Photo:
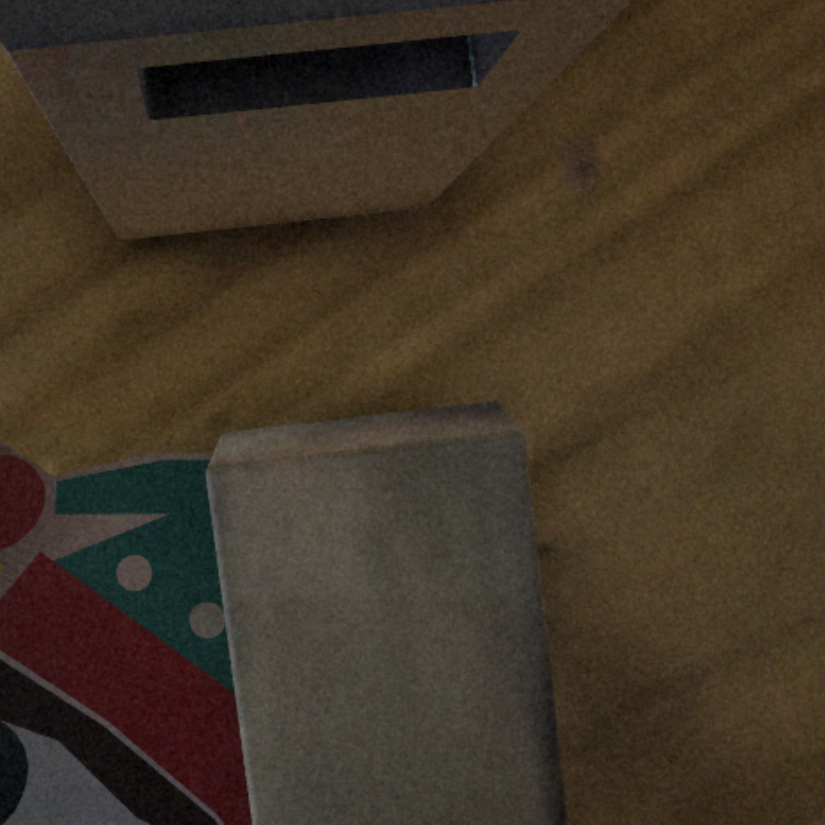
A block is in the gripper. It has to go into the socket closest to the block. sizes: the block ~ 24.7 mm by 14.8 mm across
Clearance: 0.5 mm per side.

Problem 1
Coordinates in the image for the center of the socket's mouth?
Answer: (321, 78)
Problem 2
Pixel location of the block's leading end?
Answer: (361, 431)
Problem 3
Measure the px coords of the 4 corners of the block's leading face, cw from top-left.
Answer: (219, 431), (501, 398), (525, 430), (203, 467)
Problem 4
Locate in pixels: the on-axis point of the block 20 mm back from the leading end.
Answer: (390, 667)
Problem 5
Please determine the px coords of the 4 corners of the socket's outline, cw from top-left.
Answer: (135, 68), (522, 29), (477, 86), (148, 120)
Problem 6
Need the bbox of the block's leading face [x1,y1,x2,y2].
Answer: [203, 398, 525, 467]
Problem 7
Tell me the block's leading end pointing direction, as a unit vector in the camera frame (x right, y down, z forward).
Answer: [-0.13, -0.99, -0.10]
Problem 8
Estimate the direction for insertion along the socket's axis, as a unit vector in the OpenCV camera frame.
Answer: [-0.11, -0.99, 0.07]
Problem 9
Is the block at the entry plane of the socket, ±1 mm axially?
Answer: No
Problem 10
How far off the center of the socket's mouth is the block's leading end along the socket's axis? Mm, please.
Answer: 26 mm
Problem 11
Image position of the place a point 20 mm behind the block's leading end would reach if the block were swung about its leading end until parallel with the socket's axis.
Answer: (390, 679)
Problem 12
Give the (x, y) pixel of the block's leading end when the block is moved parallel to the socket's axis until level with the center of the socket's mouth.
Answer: (325, 121)
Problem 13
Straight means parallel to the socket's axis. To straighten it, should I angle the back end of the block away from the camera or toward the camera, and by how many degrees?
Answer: Toward the camera, 9.3 degrees
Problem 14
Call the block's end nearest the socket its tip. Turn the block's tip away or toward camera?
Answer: away
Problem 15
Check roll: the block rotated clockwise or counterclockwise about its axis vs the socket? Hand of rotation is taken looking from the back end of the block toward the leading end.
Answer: Counterclockwise
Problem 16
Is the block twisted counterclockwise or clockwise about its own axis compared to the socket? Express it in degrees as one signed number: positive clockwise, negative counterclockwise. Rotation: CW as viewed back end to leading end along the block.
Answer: -5.6
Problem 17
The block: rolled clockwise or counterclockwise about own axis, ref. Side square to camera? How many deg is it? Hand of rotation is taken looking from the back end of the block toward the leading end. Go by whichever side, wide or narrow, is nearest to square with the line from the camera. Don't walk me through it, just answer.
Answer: 0.1° clockwise
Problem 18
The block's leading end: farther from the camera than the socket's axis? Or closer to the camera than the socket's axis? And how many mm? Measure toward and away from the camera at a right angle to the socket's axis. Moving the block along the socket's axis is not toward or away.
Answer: 15 mm farther
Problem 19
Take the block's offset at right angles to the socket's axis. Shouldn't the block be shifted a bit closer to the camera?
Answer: Yes
